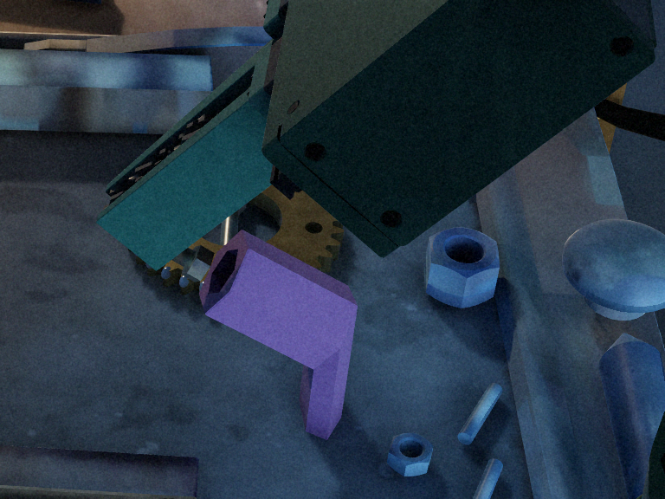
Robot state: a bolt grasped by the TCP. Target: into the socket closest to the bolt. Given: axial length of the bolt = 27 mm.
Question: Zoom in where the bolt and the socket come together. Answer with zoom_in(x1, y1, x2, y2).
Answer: zoom_in(140, 250, 240, 350)
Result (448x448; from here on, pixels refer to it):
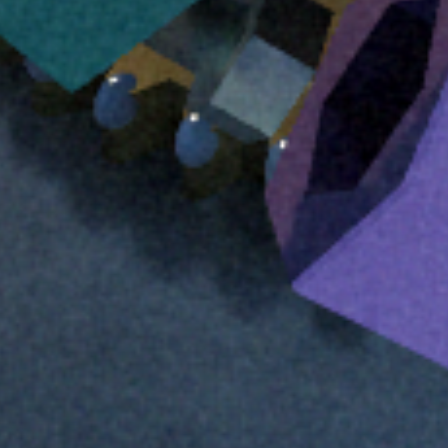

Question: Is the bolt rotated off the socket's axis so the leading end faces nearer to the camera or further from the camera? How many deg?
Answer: 5° nearer

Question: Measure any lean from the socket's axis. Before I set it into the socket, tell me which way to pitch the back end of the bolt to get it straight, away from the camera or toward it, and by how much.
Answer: Toward the camera by 5°

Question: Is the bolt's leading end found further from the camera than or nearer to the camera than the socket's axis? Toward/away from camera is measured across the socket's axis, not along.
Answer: further

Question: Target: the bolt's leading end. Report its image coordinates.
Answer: (290, 77)

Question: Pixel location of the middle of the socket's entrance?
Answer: (372, 95)

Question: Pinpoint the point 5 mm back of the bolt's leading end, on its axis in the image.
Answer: (227, 42)

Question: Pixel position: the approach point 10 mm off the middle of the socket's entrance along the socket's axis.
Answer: (247, 30)

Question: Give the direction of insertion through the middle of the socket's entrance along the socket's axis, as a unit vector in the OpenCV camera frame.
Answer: [0.82, 0.44, 0.37]

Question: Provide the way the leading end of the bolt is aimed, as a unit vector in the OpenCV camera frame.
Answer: [0.83, 0.48, 0.29]

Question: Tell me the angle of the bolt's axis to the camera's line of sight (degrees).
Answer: 76

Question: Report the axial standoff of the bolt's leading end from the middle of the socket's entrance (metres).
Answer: 0.005

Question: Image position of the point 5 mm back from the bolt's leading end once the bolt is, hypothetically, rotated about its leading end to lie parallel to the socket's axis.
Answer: (227, 45)

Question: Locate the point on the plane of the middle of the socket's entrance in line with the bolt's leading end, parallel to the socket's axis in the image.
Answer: (352, 109)
